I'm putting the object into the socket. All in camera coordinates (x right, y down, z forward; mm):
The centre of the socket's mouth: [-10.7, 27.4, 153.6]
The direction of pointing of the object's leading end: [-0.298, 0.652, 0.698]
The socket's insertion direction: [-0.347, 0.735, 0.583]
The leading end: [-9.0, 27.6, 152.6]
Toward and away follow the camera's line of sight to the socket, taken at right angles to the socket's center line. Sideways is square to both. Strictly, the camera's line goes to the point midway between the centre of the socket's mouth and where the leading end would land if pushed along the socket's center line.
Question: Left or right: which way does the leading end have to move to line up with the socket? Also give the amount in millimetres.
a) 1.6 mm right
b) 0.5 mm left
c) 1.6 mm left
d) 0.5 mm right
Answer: c

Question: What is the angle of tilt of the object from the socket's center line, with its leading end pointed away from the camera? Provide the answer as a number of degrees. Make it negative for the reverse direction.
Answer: 9

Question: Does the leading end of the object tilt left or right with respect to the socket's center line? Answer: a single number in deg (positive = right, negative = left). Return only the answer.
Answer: 0

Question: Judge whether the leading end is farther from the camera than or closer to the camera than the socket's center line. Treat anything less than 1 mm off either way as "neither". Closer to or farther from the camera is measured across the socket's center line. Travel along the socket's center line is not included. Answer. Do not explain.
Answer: neither
